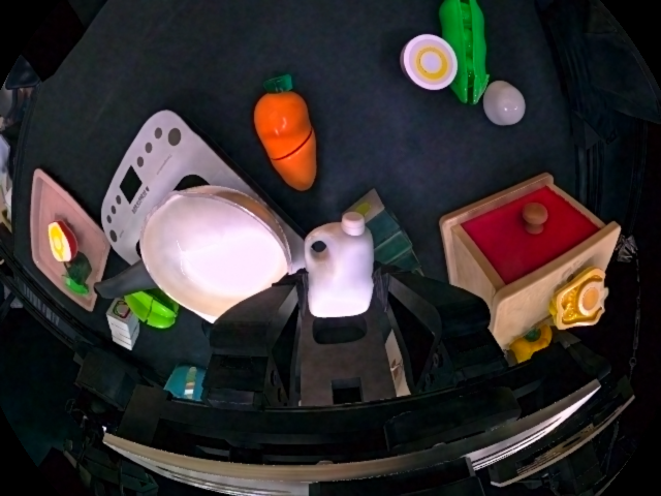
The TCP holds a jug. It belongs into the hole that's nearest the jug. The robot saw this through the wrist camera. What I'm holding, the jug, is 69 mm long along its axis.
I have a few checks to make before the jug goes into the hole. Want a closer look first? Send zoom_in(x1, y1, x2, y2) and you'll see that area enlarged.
zoom_in(200, 160, 450, 410)
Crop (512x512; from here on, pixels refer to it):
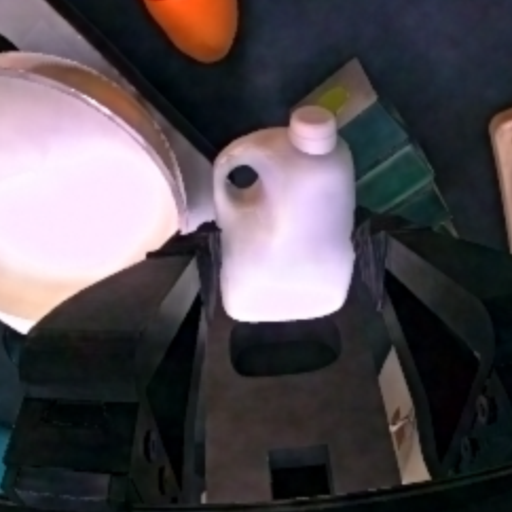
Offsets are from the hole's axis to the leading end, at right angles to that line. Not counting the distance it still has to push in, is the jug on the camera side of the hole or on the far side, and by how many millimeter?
On the camera side, 6.0 mm.
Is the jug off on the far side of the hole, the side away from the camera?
No
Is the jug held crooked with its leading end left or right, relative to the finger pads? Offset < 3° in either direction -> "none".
none
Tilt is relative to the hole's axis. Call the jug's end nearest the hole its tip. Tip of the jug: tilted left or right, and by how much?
Left by 4°
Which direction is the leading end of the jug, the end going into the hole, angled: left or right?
left
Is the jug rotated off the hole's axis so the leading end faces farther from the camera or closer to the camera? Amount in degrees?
0°
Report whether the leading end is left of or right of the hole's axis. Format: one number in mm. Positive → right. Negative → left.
+0.8
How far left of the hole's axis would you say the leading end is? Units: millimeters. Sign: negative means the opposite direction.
-0.8
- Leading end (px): (283,290)
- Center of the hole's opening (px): (285,343)
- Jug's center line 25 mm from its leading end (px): (285,238)
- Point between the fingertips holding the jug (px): (285,221)
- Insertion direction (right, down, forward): [0.07, 0.79, 0.60]
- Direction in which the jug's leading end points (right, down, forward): [0.00, 0.79, 0.61]
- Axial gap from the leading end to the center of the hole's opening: 40.8 mm
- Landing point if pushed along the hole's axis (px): (287,355)
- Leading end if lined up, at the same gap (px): (280,277)
